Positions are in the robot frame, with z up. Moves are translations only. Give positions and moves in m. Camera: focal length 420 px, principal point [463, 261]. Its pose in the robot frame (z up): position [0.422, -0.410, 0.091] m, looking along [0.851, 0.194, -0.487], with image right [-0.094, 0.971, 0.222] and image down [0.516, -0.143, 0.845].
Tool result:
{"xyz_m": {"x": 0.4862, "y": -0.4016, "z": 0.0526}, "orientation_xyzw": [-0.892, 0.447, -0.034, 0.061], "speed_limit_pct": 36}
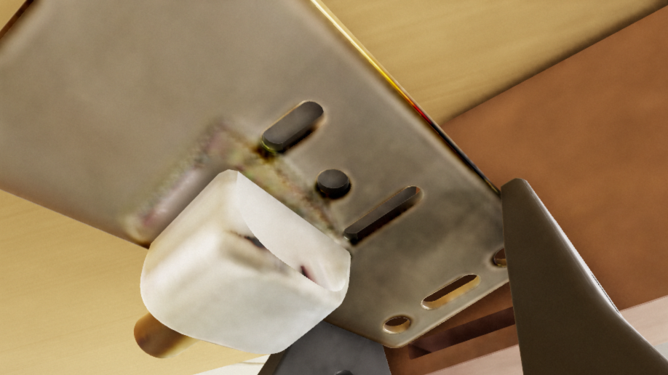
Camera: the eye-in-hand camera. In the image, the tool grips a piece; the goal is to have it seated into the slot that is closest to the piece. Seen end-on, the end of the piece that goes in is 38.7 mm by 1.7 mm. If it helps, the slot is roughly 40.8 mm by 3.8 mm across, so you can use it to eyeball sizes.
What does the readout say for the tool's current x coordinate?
0.4862
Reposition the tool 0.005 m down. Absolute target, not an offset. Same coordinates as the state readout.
{"x": 0.4862, "y": -0.4016, "z": 0.0476}
